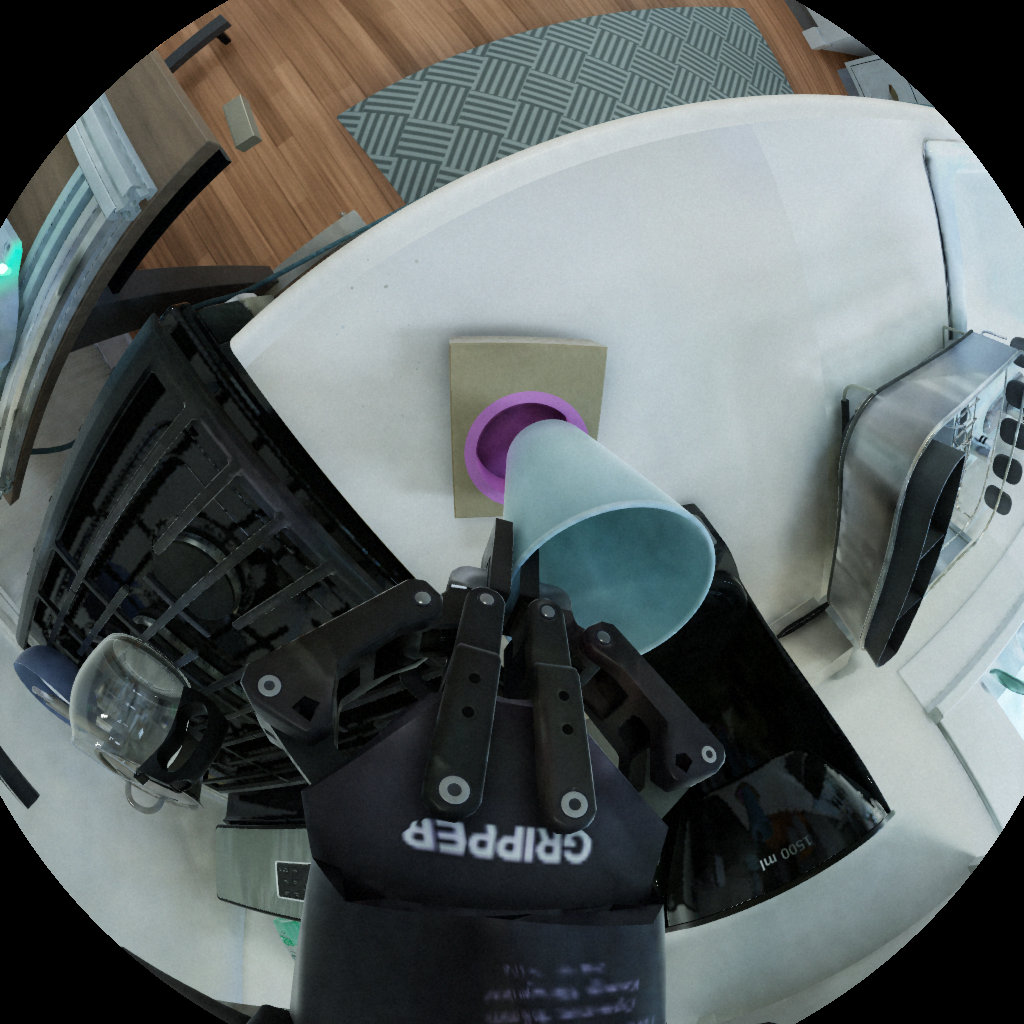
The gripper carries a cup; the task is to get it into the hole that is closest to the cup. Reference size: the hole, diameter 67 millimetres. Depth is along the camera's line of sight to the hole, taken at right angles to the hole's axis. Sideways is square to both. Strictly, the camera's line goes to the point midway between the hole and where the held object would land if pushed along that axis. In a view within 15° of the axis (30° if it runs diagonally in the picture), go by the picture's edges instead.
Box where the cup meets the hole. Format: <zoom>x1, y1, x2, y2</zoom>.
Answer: <zoom>400, 320, 730, 650</zoom>
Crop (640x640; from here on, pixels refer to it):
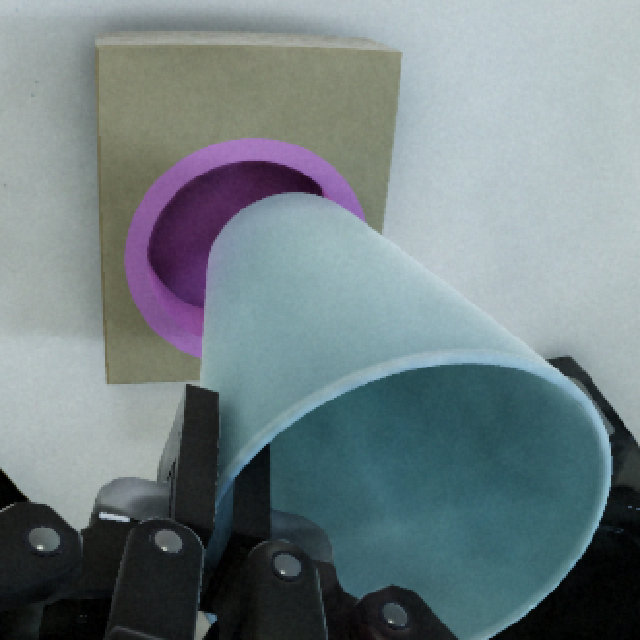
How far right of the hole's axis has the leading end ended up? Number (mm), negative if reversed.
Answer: 10
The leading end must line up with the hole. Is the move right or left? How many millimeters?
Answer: left, 10 mm
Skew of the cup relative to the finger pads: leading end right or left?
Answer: left
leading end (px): (288, 269)
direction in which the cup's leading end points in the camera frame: [-0.12, -0.53, 0.84]
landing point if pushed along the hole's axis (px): (287, 266)
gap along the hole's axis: 2 mm
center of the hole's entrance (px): (248, 257)
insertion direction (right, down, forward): [-0.13, -0.52, 0.84]
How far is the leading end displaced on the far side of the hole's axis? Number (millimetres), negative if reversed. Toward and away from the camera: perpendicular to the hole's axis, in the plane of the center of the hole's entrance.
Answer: 9
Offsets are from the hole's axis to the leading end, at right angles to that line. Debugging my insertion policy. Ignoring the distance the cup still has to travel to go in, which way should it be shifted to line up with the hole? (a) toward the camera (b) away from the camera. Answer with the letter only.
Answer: a
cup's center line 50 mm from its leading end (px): (324, 344)
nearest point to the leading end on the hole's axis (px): (250, 260)
